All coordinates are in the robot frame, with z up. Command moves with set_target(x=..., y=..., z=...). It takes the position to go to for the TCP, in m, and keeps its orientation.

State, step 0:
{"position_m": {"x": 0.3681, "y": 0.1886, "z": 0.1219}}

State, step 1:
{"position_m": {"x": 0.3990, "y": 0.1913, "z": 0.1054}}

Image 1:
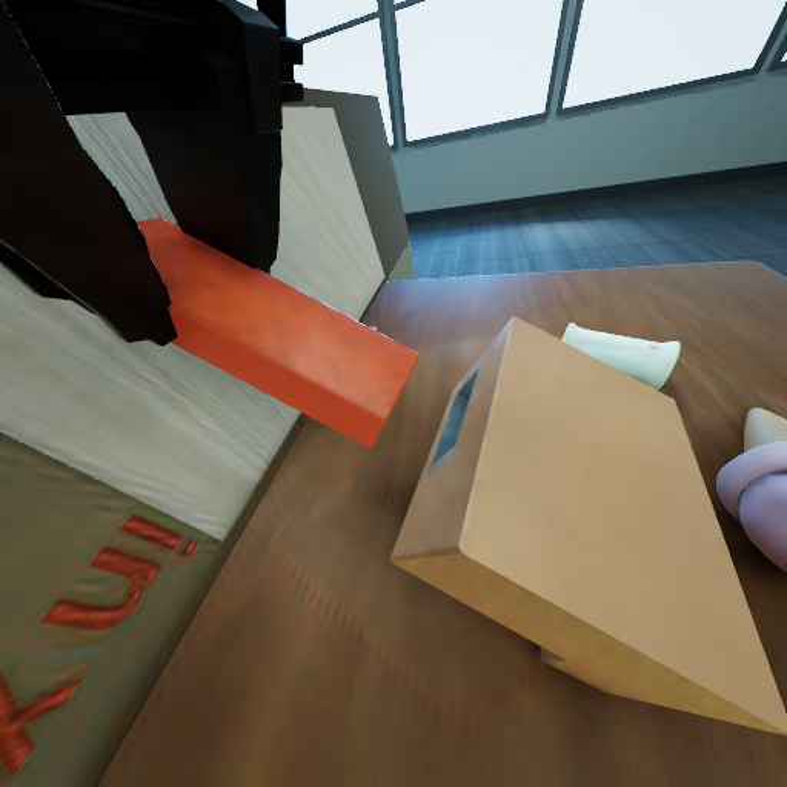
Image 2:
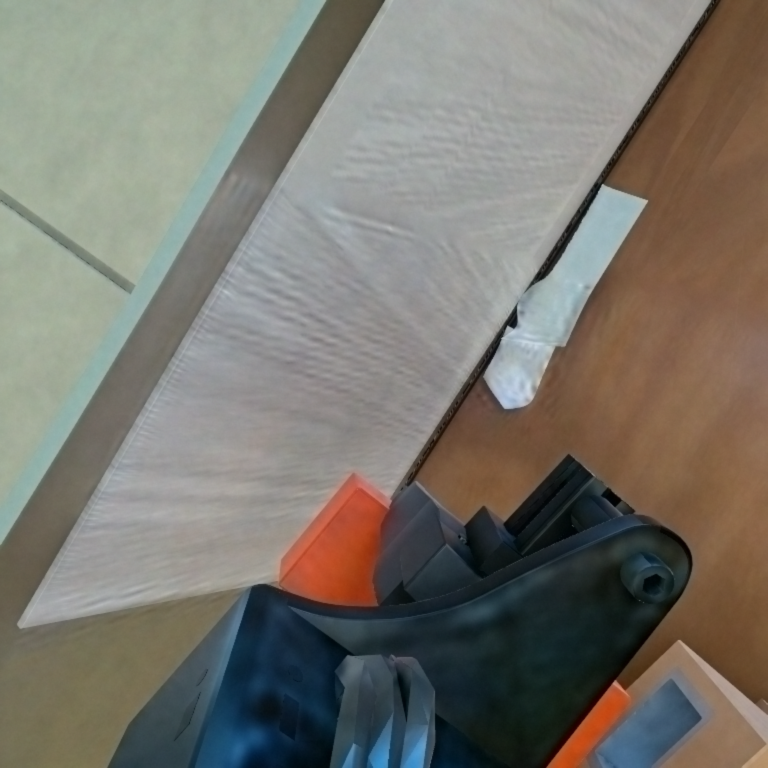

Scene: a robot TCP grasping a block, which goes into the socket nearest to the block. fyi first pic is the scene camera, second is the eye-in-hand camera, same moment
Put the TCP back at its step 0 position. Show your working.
Now at {"x": 0.3990, "y": 0.1913, "z": 0.1054}
Move by {"x": -0.0309, "y": -0.0027, "z": 0.0165}
x: 0.3990 - 0.0309 = 0.3681
y: 0.1913 - 0.0027 = 0.1886
z: 0.1054 + 0.0165 = 0.1219
Final answer: set_target(x=0.3681, y=0.1886, z=0.1219)
